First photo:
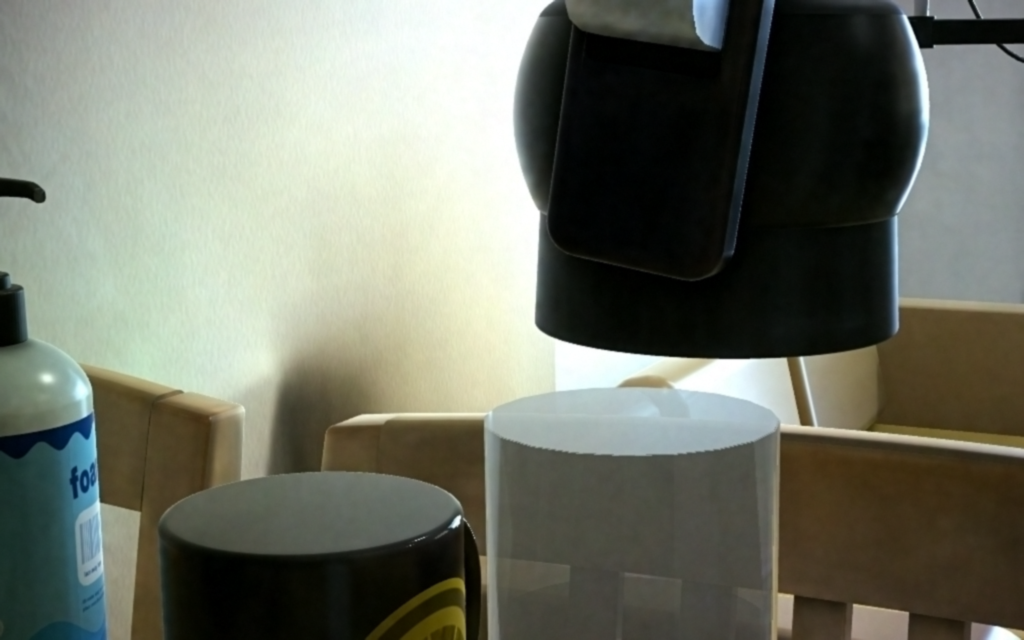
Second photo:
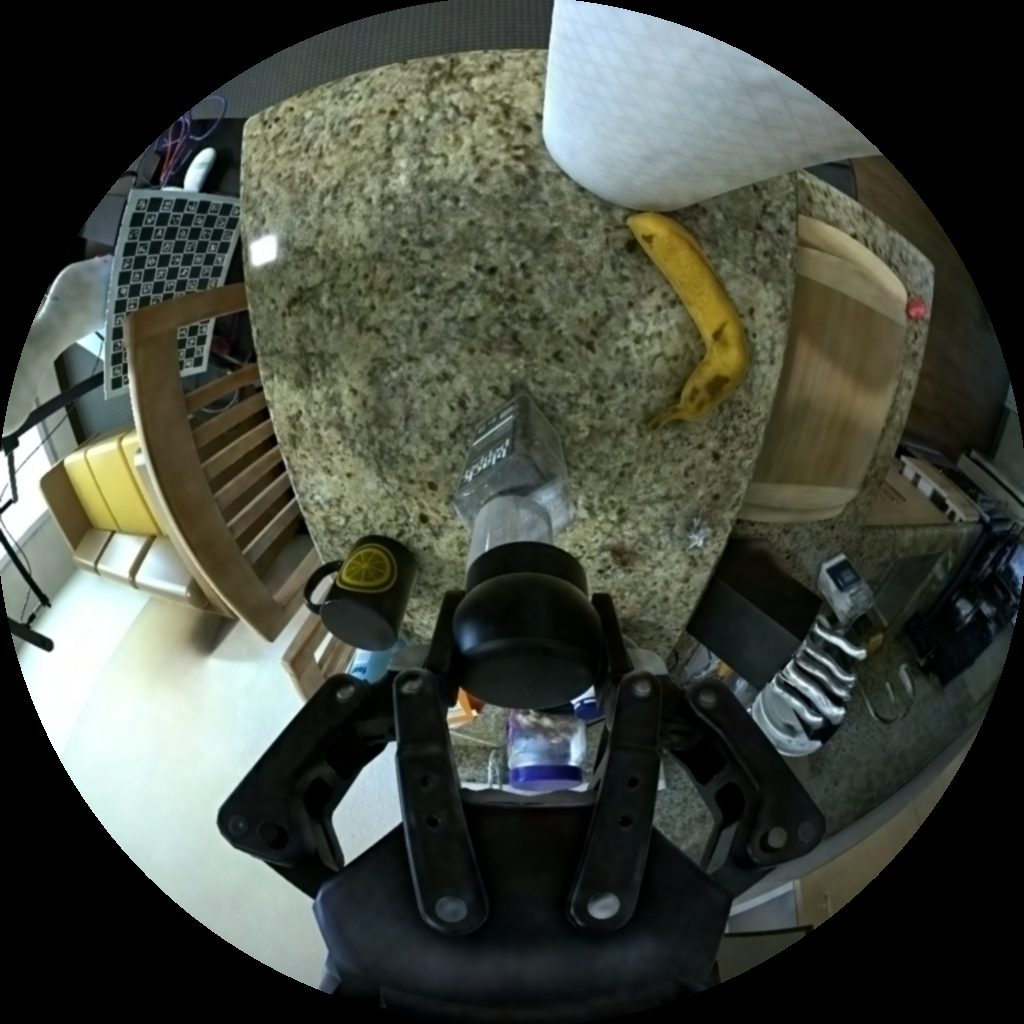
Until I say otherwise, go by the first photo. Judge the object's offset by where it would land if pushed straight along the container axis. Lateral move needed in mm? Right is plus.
-11.4 mm
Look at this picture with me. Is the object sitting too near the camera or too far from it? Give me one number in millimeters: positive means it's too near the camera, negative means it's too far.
+11.4 mm
